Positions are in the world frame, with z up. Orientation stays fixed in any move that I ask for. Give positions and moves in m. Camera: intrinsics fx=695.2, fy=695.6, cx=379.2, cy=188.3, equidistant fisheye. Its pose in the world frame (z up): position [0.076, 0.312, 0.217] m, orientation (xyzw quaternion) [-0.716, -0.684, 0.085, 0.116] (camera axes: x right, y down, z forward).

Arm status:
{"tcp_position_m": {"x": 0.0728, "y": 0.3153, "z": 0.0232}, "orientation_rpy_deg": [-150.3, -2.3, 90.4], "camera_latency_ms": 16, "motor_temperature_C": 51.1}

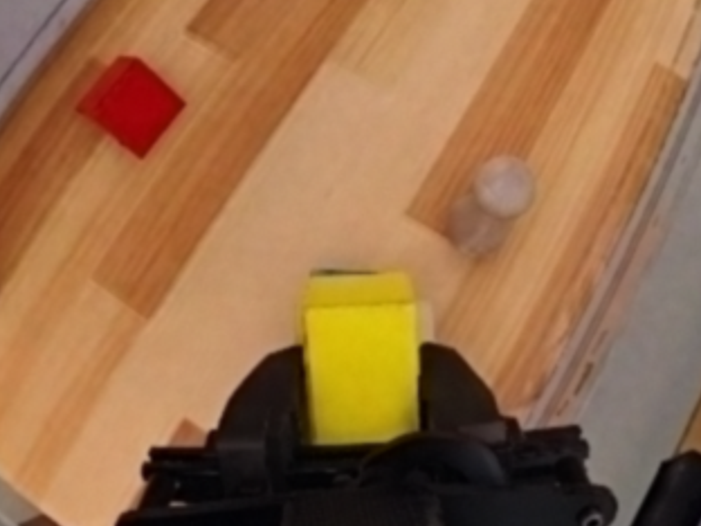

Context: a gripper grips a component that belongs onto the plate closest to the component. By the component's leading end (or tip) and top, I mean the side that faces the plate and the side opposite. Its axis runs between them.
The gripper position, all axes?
{"x": 0.0728, "y": 0.3153, "z": 0.0232}

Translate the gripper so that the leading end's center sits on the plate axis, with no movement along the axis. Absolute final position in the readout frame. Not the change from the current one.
{"x": 0.0725, "y": 0.3161, "z": 0.0232}
